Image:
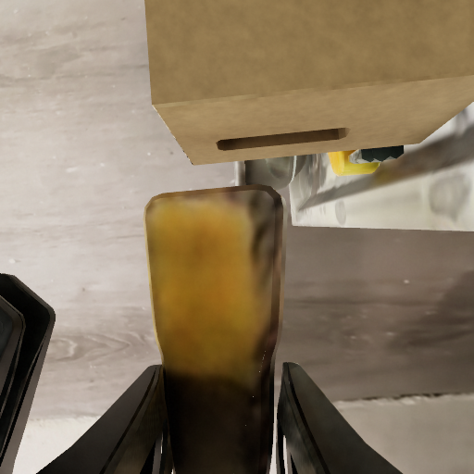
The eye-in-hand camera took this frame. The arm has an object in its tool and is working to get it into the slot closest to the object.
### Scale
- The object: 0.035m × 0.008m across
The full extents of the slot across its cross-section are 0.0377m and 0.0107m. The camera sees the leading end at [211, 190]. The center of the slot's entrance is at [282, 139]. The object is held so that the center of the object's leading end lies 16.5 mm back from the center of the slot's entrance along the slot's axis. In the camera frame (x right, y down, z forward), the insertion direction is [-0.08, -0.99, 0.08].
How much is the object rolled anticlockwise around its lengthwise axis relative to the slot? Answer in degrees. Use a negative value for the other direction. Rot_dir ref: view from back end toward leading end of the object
+13.9
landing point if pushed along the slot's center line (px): [206, 123]
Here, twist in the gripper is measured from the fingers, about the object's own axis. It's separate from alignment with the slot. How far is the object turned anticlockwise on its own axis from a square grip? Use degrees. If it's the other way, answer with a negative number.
+18.0
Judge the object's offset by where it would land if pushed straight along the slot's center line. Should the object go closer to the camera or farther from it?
Farther
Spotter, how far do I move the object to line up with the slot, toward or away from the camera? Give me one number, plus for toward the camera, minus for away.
-19.1 mm
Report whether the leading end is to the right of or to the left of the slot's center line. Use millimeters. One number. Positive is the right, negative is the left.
-19.4
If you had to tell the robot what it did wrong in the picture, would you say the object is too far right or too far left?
I'd say it's too far left.
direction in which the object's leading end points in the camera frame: [-0.04, -1.00, 0.07]
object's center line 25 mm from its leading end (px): [216, 294]
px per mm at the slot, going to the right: 3.5
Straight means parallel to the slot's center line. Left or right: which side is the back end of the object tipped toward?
Left
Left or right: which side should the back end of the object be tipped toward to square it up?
Right
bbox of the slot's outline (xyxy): [214, 126, 352, 151]
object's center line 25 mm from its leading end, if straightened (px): [220, 294]
